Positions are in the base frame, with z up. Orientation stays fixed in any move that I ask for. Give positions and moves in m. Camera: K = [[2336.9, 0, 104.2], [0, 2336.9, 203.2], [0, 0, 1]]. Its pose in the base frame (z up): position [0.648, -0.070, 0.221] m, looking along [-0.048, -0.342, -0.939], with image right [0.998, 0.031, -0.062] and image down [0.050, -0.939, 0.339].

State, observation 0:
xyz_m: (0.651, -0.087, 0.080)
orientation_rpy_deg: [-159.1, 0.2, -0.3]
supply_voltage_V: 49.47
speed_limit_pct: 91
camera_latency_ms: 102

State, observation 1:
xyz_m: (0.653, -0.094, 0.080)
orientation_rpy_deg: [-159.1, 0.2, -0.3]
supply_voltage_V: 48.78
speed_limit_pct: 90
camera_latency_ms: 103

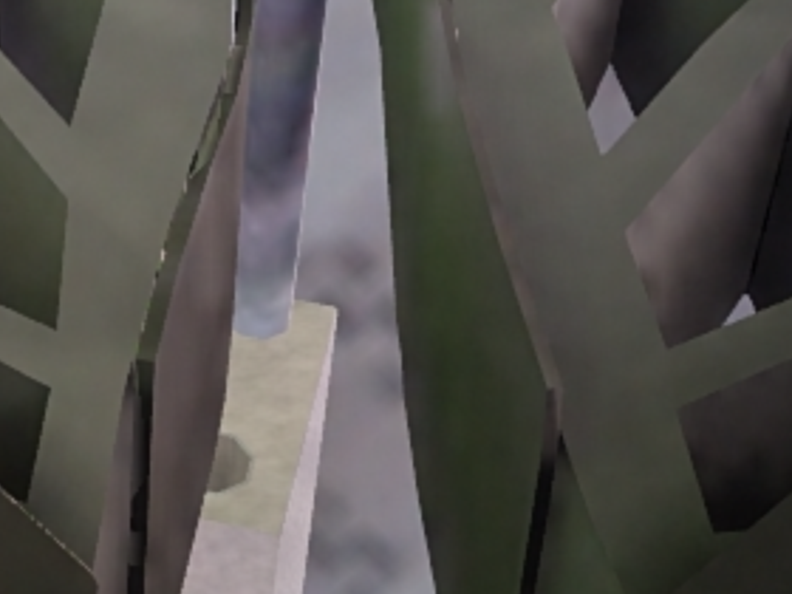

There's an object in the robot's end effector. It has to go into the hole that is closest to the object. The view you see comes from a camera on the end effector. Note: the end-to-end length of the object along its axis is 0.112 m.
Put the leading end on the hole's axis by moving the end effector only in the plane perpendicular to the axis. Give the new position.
(0.651, -0.093, 0.077)
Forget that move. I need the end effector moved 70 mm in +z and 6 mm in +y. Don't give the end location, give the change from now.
(0.000, 0.006, 0.070)
